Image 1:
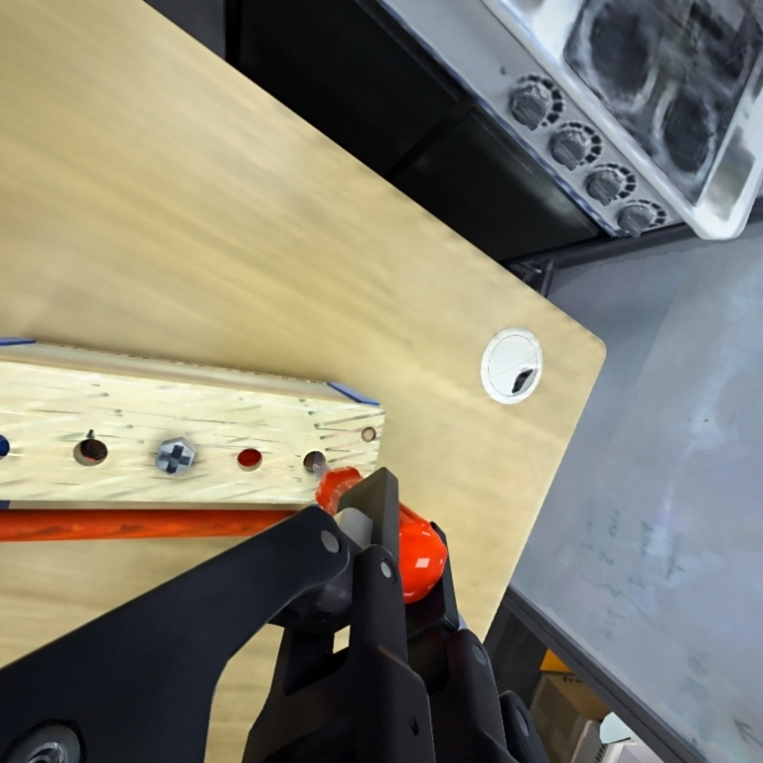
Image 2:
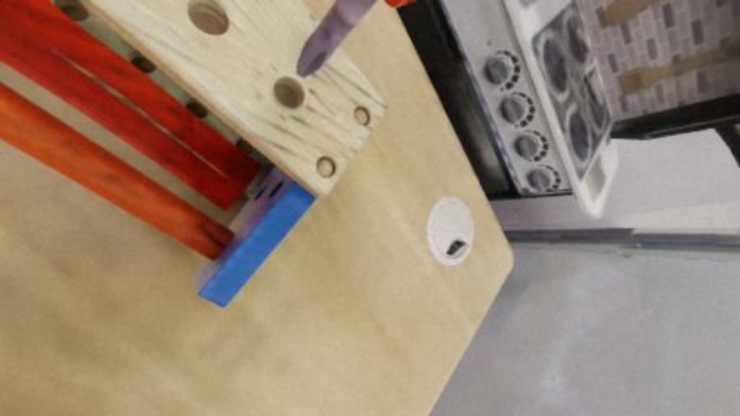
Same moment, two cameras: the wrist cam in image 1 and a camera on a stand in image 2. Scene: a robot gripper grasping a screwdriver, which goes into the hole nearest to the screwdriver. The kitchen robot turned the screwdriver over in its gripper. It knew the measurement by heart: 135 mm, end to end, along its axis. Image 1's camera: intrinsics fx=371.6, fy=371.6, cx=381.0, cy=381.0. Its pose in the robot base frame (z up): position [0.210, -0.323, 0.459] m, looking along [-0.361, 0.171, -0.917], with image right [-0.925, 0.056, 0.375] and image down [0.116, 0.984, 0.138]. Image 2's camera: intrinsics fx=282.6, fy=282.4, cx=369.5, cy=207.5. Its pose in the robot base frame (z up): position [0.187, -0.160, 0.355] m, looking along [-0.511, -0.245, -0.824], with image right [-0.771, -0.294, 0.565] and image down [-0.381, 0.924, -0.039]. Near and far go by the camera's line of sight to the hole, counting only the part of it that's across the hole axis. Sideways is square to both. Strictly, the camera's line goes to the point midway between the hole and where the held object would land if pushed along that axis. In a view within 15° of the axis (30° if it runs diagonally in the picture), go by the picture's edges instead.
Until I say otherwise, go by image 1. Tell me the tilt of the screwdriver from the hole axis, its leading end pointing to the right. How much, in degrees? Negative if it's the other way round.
0.3
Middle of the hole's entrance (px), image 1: (314, 461)
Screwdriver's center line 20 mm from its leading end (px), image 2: (322, 44)
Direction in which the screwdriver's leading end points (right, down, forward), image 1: [-0.37, -0.01, 0.93]
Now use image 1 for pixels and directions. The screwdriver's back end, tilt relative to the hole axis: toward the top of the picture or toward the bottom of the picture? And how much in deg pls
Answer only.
7.6 degrees up
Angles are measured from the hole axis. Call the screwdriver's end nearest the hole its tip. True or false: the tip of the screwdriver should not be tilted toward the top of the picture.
False
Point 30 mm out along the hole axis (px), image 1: (325, 479)
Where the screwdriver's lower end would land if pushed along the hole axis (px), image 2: (289, 86)
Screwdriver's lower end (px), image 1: (317, 466)
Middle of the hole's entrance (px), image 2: (289, 91)
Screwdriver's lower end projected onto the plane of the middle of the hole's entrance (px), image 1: (312, 458)
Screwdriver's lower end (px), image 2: (300, 72)
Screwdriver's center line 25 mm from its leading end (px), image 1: (326, 475)
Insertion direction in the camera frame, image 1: [-0.38, -0.14, 0.92]
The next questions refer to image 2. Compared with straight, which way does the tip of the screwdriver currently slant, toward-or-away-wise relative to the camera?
Toward the camera
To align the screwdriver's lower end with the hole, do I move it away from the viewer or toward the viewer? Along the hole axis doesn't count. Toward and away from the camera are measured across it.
Toward
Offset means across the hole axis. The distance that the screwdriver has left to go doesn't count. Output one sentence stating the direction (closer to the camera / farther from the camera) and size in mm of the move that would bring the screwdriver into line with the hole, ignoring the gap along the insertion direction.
Move it 2.2 mm closer to the camera.
